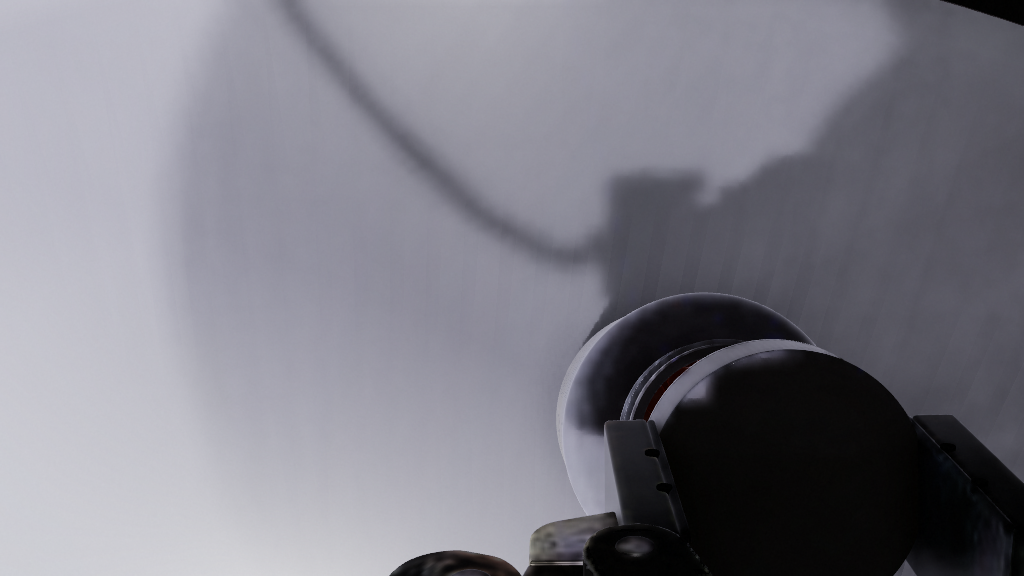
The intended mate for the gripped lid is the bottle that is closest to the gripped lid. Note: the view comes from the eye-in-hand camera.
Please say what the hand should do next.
Swing the gripped lid's rear end 7° toward the top of the picture, pivoting on its leading end. Move the gripped lid 1.5 mm left and 2.1 mm toward the top of the picture. Then guide it straight on.
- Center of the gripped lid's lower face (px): (769, 471)
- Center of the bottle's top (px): (729, 444)
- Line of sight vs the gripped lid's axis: 18°
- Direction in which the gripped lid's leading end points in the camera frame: [0.00, -0.06, 1.00]
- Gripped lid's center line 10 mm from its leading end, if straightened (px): (785, 477)
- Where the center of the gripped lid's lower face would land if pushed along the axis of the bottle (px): (738, 457)
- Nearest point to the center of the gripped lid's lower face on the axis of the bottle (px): (759, 457)
